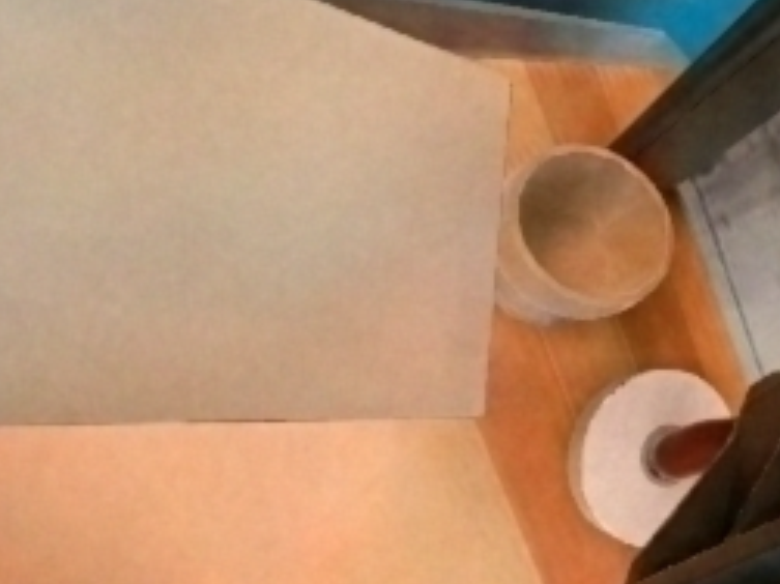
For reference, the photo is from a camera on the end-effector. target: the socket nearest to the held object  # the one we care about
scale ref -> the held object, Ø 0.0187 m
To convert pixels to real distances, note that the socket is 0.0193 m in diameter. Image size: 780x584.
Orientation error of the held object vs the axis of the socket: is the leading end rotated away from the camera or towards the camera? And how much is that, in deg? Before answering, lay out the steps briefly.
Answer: Leading end at (668, 457)
30 mm back along its center line: (721, 441)
If it were straight, that would be at (711, 463)
The difference has a component of 7.4 px away from the camera
At about 2.48 px/mm, that's 7.4 / 2.48 = 3.0 mm
Its back end leans asin(3.0 / 30) = 6° that way, so its leading end points towards the camera
Final answer: Towards, 6 degrees
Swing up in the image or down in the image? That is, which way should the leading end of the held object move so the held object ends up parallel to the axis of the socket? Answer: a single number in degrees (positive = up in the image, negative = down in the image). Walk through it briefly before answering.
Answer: Leading end at (668, 457)
30 mm back along its center line: (721, 441)
If it were straight, that would be at (711, 463)
The difference has a component of 23.4 px up in the image
At about 3.07 px/mm, that's 23.4 / 3.07 = 7.6 mm
Its back end leans asin(7.6 / 30) = 15° that way, so its leading end points down in the image
Final answer: 15
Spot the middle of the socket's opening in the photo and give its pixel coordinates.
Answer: (668, 455)
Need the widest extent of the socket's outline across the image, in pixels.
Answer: 52 px
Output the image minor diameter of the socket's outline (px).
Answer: 44 px
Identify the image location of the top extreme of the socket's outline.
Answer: (673, 429)
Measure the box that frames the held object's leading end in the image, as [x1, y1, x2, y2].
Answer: [650, 435, 685, 479]
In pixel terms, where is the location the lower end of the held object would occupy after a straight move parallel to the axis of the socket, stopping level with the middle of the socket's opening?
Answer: (663, 456)
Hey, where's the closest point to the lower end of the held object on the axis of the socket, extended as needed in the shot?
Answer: (673, 455)
